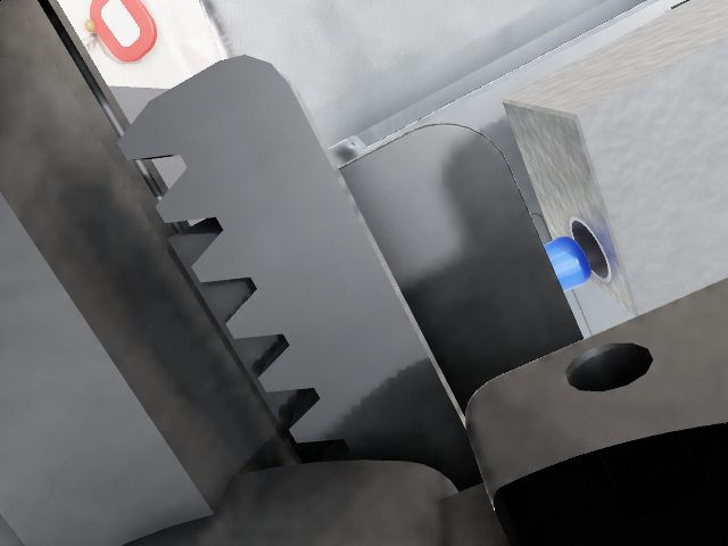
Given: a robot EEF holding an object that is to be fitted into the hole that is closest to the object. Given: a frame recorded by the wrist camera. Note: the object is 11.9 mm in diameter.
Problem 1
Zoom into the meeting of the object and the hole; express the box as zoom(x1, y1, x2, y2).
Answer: zoom(520, 180, 640, 300)
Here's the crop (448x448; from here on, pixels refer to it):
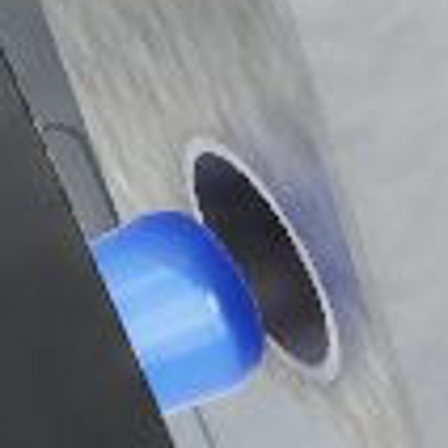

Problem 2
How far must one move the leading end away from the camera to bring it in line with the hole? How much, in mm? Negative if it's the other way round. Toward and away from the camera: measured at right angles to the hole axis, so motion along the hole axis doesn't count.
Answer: -3

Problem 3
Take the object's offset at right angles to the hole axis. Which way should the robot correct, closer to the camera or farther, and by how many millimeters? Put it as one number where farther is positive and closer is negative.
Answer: -3 mm

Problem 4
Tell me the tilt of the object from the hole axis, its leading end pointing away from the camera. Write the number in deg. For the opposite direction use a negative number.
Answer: -0.8

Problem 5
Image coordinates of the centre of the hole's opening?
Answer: (258, 259)

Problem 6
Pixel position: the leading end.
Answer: (224, 284)

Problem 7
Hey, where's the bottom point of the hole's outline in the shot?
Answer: (318, 366)

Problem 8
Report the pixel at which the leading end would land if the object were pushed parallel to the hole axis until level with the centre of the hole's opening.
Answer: (247, 273)

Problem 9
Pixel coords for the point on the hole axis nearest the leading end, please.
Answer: (234, 270)
